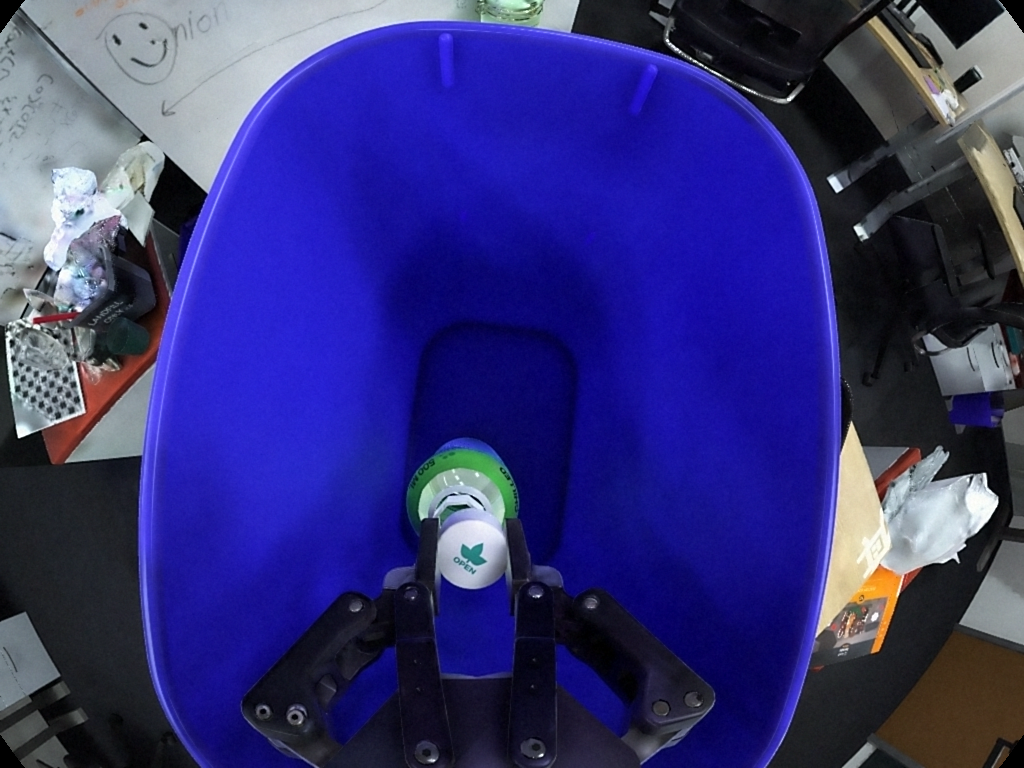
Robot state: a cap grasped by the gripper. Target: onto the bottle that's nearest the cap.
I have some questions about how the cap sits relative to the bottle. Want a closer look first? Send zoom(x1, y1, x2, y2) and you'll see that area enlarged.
zoom(400, 480, 550, 630)
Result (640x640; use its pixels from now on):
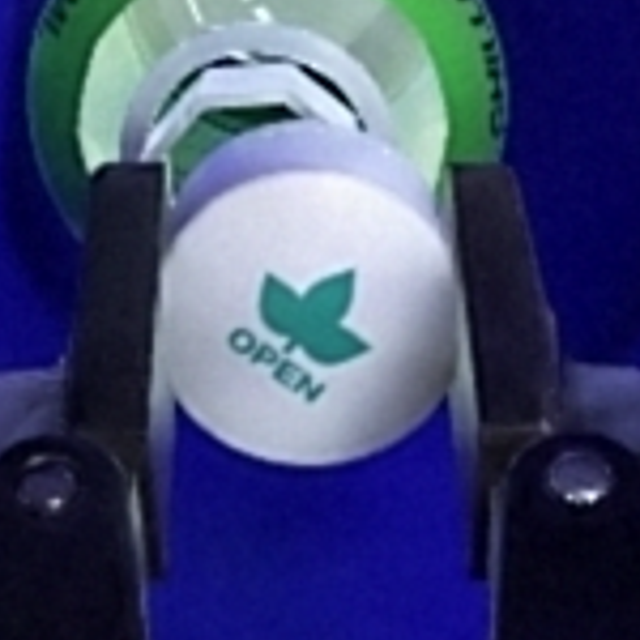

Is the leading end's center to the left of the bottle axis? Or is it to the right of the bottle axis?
Right

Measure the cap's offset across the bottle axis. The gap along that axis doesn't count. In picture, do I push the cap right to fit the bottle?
No

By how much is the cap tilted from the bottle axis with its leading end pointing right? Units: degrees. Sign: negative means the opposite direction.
-1

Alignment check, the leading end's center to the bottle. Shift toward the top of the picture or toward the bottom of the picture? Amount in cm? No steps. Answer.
Up, 0.53 cm

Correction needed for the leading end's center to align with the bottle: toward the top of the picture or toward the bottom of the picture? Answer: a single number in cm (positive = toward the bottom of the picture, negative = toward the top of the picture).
-0.53

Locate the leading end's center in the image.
[306, 259]

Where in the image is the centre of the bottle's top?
[252, 198]

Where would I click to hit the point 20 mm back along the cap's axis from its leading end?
[308, 320]

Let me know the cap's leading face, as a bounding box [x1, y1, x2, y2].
[162, 119, 451, 392]

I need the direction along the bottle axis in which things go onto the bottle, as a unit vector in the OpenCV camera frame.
[-0.09, 0.09, 0.99]

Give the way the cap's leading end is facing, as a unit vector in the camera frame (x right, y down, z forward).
[-0.10, 0.07, 0.99]

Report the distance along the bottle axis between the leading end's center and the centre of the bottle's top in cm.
Unclear from nearly end-on: roughly 0.00 to 1.30 cm. A side view would settle it.

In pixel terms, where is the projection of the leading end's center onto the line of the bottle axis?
[251, 210]

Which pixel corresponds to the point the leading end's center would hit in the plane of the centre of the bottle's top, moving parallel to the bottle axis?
[306, 246]

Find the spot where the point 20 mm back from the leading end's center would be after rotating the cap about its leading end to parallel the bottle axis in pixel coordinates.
[306, 316]
